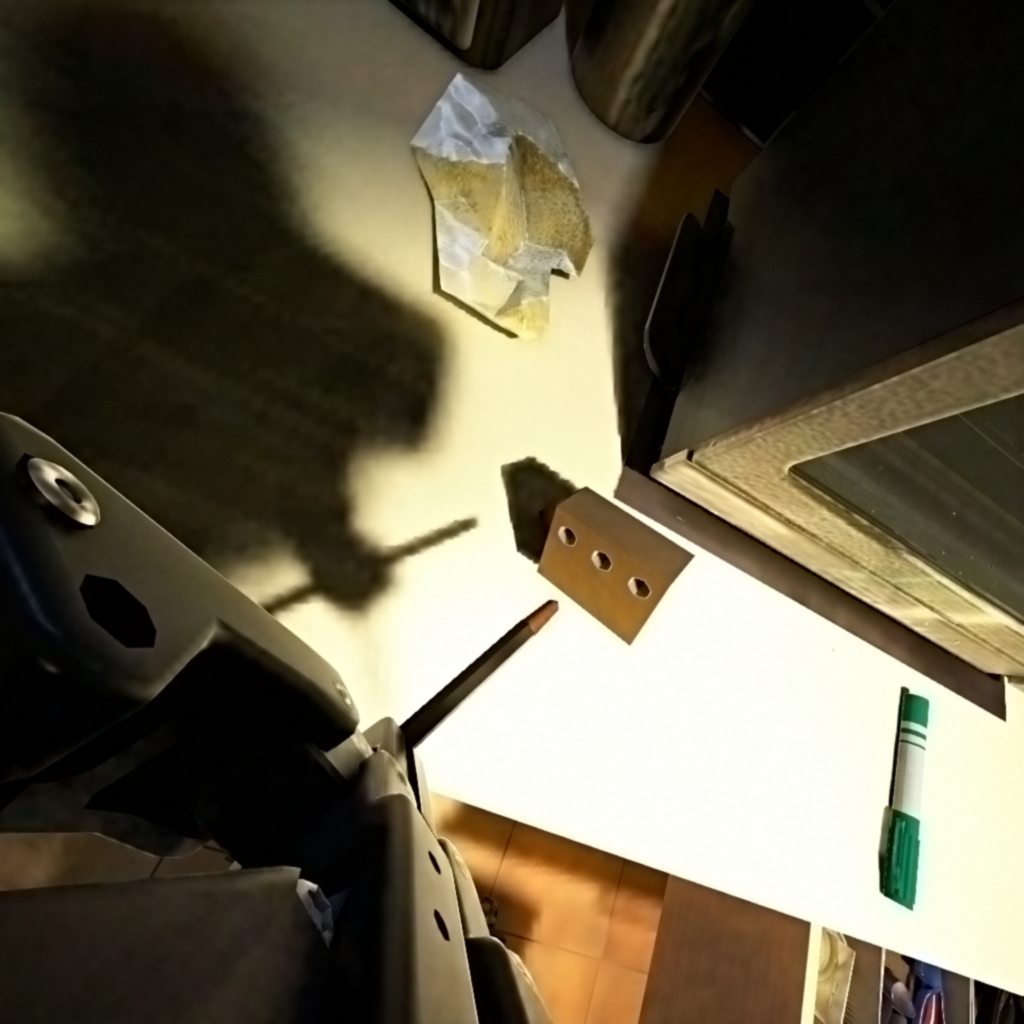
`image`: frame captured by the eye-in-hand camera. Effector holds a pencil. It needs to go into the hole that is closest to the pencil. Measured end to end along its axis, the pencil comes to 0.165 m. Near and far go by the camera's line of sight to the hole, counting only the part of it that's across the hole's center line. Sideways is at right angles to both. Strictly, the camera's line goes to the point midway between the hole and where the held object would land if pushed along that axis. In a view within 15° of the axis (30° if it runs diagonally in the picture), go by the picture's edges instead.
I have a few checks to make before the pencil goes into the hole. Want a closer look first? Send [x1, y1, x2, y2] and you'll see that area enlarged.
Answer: [480, 520, 630, 670]
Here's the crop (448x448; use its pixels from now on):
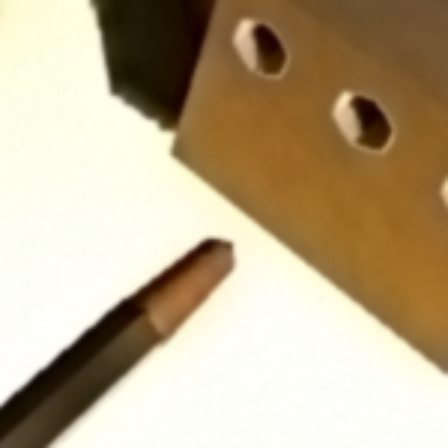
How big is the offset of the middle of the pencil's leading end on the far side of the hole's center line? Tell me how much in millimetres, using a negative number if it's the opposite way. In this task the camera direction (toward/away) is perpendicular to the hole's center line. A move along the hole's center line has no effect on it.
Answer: -4
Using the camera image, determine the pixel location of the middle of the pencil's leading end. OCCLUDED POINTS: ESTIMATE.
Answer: (233, 241)
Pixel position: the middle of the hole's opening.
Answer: (363, 122)
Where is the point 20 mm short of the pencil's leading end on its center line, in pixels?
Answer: (129, 336)
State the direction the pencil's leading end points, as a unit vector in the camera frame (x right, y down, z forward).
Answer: [0.68, -0.42, 0.60]
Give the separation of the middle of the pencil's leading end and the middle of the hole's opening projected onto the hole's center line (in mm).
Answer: 35
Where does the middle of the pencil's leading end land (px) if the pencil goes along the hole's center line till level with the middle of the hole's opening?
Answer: (378, 109)
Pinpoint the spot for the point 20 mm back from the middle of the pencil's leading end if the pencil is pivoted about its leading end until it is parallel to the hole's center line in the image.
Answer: (130, 335)
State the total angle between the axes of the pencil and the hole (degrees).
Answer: 1
